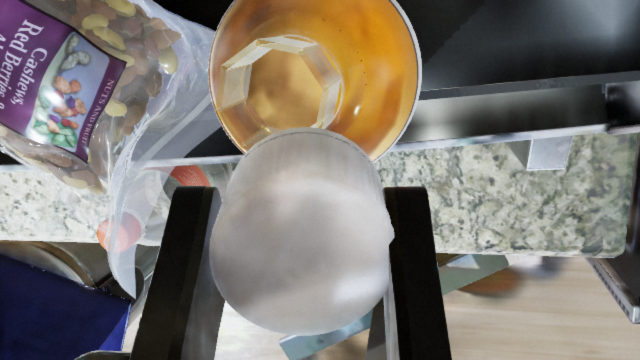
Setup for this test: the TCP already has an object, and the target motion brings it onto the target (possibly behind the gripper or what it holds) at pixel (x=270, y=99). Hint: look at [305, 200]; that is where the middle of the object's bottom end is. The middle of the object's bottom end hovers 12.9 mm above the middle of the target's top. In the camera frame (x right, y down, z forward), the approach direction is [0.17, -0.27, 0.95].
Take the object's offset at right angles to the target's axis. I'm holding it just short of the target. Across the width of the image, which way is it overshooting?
To the right.
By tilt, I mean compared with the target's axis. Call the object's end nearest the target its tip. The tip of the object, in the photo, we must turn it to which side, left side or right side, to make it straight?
right
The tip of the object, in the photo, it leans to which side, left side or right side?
left
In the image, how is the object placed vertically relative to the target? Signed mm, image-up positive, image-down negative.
-18.0 mm
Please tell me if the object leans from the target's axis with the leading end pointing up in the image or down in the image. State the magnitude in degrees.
6° up
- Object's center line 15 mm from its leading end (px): [301, 236]
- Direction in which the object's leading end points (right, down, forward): [0.02, -0.37, 0.93]
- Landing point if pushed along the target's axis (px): [316, 182]
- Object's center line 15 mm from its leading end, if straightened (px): [288, 226]
